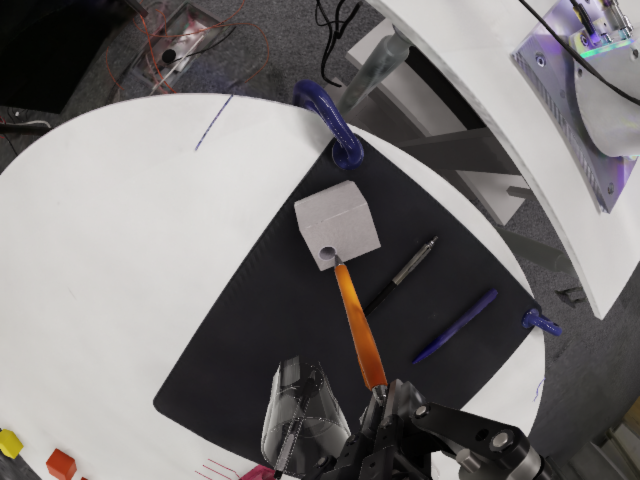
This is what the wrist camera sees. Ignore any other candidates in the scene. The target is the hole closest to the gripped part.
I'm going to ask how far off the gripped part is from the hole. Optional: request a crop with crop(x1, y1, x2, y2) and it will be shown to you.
crop(300, 210, 400, 310)
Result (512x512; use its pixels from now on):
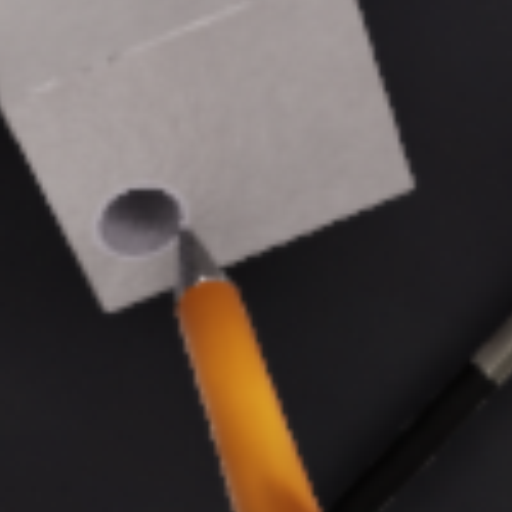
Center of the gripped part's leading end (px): (184, 232)
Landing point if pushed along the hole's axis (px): (183, 229)
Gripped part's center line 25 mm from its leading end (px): (218, 335)
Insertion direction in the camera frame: [-0.18, -0.58, 0.80]
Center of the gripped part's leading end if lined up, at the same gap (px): (141, 225)
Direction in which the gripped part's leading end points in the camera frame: [-0.16, -0.57, 0.81]

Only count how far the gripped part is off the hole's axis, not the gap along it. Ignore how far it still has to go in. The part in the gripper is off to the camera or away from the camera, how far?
Away from the camera, 4.2 mm.
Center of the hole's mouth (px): (140, 222)
